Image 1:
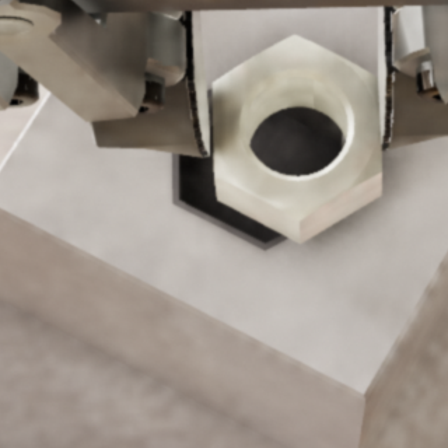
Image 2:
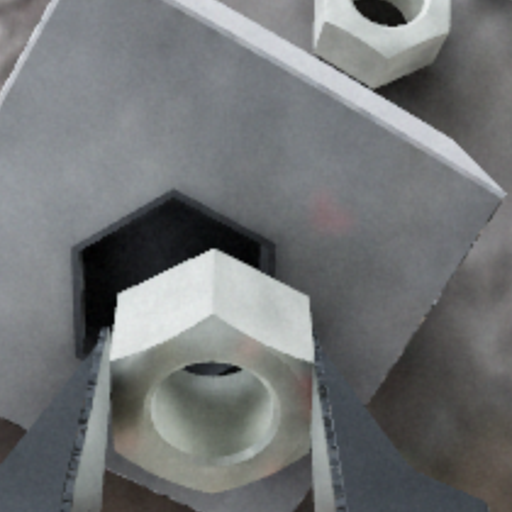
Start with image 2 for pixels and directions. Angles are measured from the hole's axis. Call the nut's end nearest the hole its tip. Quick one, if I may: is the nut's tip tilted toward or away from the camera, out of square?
Toward

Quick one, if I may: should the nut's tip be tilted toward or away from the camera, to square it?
Away

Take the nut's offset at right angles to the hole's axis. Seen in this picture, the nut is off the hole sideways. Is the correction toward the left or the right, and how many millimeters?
Toward the left, 3.8 mm

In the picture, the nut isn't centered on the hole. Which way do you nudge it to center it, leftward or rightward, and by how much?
Leftward, 3.8 mm

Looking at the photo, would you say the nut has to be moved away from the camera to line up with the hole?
No

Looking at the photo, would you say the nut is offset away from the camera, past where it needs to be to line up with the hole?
Yes

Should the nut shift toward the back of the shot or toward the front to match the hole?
Toward the front

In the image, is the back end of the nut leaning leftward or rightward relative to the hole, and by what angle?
Leftward, 5°
